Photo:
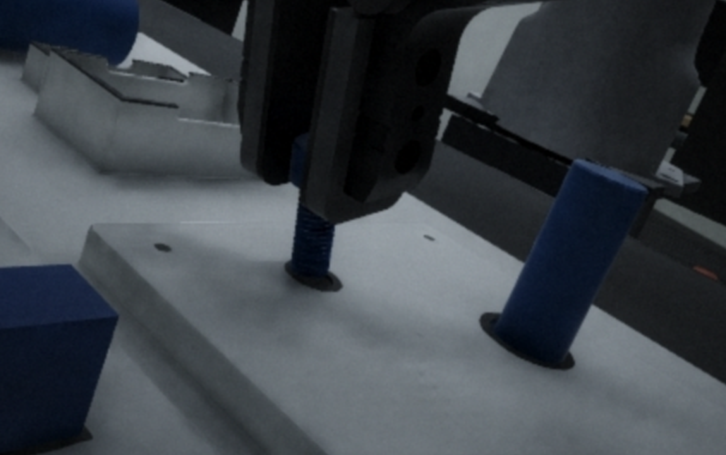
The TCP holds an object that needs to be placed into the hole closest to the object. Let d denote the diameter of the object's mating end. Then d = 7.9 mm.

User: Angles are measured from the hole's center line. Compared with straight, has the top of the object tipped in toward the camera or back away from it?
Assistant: It has tipped 11 degrees in toward the camera.
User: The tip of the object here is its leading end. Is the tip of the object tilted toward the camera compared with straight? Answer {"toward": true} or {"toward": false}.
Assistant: {"toward": false}
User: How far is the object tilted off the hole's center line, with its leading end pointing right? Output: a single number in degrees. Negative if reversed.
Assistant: 12
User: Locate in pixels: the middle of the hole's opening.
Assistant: (313, 275)
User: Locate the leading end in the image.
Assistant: (309, 269)
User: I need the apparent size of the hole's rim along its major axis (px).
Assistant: 43 px
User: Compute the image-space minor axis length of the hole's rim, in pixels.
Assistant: 16 px
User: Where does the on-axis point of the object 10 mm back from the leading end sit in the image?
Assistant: (315, 226)
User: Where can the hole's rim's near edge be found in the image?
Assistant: (310, 283)
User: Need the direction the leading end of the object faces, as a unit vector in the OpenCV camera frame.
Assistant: [-0.12, 0.89, 0.43]
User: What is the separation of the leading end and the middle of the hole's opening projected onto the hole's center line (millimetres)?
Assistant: 1.5 mm
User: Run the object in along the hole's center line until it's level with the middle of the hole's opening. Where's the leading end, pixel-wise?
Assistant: (306, 275)
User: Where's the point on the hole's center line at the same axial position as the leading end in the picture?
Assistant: (315, 269)
